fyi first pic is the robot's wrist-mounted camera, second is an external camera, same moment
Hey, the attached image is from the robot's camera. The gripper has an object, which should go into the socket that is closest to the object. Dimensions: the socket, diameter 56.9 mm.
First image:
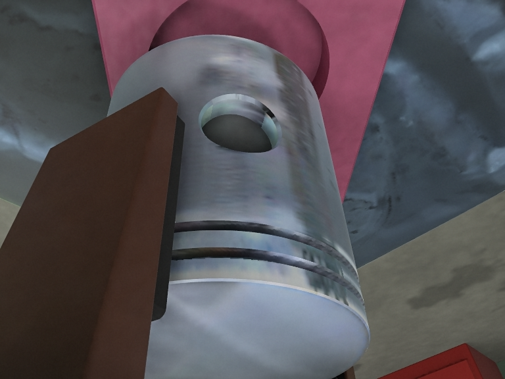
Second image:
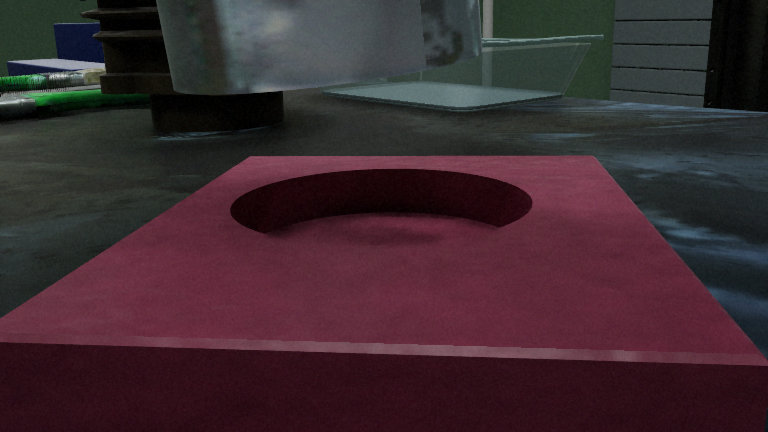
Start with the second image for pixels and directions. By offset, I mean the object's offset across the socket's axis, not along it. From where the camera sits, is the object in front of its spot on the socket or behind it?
behind
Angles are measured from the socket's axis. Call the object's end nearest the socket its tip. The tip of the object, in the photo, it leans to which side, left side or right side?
right
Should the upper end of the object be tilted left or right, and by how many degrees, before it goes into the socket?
Right, 5.1 degrees
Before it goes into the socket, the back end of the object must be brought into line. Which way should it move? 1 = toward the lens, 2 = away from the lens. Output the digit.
2
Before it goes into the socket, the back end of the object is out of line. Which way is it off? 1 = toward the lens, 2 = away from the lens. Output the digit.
1
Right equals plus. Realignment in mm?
8.9 mm
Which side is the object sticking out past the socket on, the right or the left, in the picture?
left
